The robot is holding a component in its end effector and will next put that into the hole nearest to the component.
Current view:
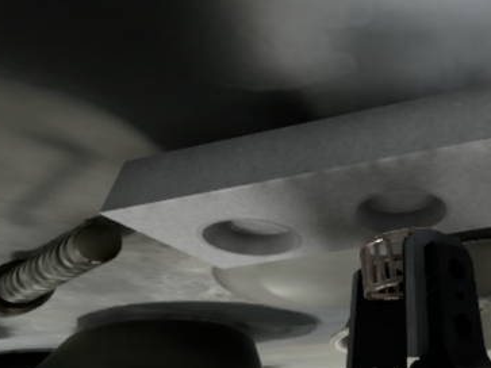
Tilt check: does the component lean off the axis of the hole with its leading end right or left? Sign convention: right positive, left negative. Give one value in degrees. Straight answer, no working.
-6

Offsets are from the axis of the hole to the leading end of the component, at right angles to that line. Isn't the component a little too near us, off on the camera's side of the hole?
No

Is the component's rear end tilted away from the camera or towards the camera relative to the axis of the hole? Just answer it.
away

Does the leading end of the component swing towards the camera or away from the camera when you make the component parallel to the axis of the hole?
away

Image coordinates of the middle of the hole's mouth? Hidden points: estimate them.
[401, 214]

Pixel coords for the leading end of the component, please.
[401, 243]

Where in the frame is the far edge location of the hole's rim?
[402, 233]

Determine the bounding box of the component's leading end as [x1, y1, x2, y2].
[359, 227, 442, 256]

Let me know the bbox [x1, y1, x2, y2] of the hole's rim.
[354, 190, 447, 233]

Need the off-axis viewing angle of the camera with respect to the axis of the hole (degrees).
63 degrees

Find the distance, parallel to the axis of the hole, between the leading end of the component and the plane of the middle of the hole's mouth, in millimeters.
12 mm

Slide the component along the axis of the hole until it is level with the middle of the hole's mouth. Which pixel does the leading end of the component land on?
[400, 216]
